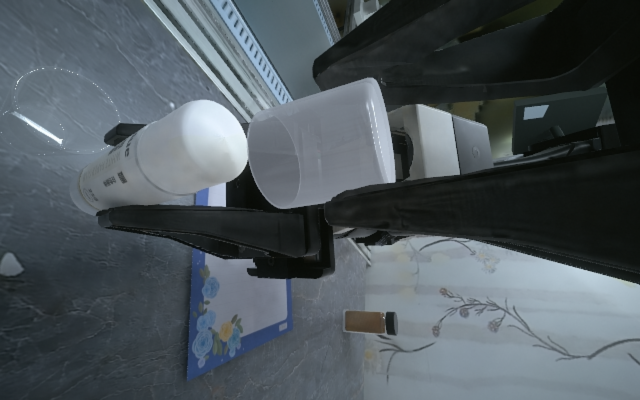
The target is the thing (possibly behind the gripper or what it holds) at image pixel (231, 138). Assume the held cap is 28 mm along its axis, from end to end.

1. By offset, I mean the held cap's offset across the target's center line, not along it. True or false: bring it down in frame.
False

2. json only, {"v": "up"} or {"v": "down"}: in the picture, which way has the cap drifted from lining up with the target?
{"v": "down"}

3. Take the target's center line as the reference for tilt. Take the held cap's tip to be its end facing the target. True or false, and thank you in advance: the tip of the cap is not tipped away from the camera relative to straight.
True

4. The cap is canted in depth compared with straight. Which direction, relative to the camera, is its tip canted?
Toward the camera

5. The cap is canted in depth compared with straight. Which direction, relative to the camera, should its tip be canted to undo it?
Away from the camera
